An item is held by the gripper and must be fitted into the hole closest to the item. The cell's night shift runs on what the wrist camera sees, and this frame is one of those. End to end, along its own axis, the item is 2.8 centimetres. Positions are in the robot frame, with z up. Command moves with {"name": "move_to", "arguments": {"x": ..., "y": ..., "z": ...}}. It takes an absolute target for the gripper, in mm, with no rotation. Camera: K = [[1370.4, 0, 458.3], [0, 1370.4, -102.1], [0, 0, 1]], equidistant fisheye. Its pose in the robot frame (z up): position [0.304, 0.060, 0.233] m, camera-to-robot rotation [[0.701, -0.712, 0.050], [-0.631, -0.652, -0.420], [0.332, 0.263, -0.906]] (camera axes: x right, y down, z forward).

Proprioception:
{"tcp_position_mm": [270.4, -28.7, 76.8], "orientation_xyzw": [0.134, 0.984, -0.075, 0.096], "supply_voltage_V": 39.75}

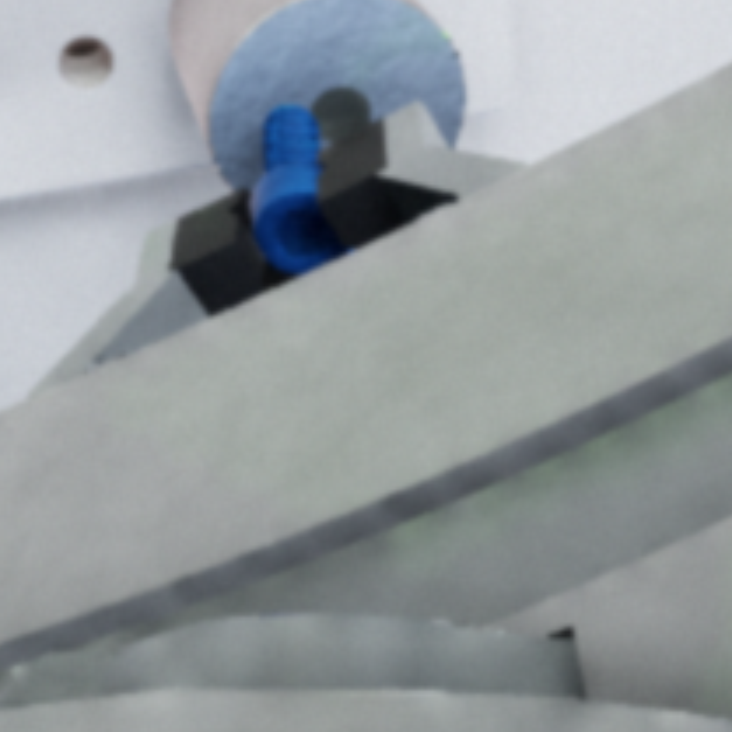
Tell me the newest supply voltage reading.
39.75 V
